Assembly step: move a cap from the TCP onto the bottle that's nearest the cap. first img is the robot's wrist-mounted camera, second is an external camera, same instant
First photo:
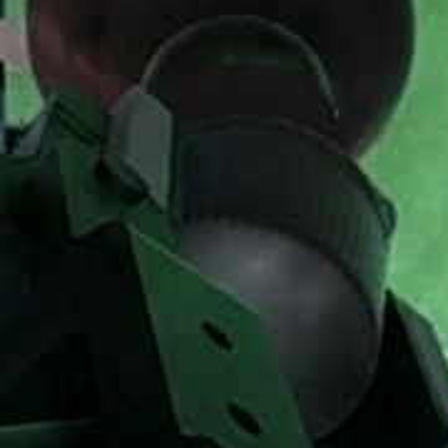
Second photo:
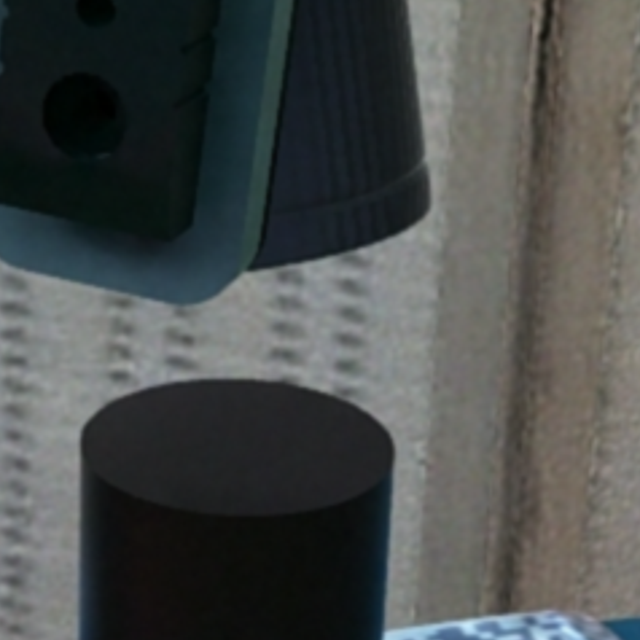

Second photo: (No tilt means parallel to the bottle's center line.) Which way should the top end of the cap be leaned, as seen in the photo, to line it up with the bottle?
Right

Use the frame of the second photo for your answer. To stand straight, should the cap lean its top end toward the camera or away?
toward

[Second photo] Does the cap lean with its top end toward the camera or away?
away

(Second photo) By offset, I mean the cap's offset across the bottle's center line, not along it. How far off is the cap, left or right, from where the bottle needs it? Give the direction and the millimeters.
1 mm left

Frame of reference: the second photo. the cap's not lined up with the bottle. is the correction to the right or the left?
to the right
